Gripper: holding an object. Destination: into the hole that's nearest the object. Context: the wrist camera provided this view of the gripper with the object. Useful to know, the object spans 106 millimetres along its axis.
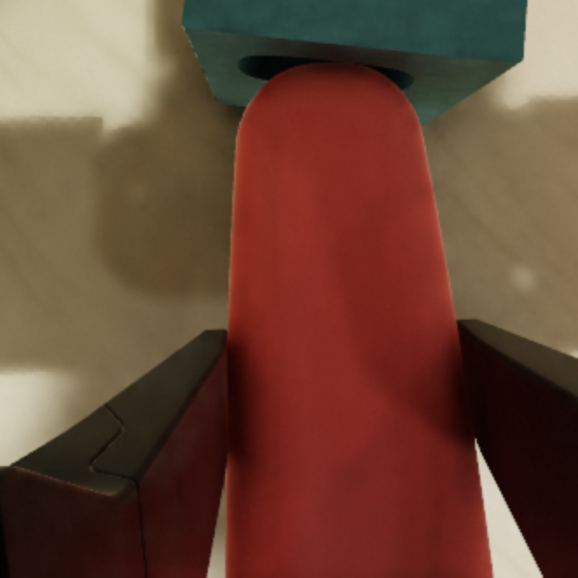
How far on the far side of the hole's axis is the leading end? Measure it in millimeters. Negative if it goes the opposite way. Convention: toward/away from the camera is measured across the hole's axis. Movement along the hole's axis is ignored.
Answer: -7.5

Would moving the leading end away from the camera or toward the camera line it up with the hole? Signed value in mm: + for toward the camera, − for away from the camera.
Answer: -7.5

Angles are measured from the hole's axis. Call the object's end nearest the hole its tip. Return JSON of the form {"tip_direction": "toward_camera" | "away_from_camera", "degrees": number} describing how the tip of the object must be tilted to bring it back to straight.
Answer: {"tip_direction": "toward_camera", "degrees": 7}

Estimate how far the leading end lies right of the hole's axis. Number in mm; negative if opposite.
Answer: -0.4

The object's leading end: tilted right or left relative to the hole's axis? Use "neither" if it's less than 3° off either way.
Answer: left

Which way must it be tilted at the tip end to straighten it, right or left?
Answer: right

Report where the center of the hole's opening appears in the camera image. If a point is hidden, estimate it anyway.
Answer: (324, 75)

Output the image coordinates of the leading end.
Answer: (322, 70)

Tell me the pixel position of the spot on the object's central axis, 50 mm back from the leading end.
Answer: (340, 339)

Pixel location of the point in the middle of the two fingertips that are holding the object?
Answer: (332, 354)

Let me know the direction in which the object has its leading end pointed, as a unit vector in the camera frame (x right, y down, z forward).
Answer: [-0.04, -0.97, 0.23]

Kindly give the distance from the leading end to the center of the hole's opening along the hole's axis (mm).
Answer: 1.1 mm

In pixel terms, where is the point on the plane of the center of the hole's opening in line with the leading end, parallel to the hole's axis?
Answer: (323, 65)
